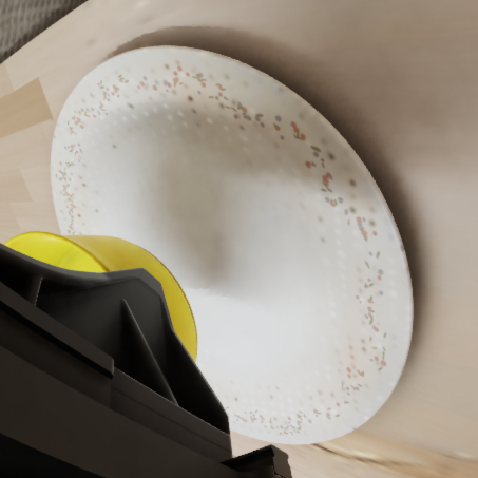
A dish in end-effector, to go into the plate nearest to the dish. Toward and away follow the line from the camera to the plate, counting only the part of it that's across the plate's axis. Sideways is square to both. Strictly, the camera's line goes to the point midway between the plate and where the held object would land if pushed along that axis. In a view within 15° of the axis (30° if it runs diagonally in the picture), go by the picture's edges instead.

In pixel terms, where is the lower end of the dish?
(119, 326)
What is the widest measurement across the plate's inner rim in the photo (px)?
416
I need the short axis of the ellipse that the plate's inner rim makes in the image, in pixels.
275
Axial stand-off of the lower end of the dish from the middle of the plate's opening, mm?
48.1 mm
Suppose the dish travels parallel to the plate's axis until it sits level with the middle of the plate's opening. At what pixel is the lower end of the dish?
(180, 280)
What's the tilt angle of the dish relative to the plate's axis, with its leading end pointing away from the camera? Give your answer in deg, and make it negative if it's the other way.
+21
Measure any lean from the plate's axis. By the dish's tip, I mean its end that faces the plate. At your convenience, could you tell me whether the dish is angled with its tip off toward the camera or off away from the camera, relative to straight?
Away
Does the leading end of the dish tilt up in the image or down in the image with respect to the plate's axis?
down
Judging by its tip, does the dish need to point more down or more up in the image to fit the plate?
up
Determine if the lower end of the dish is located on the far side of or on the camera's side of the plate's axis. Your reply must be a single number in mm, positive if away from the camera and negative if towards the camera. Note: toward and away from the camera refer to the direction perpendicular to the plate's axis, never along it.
+2.2
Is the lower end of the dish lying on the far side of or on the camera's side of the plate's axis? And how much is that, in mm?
2.2 mm to the far side
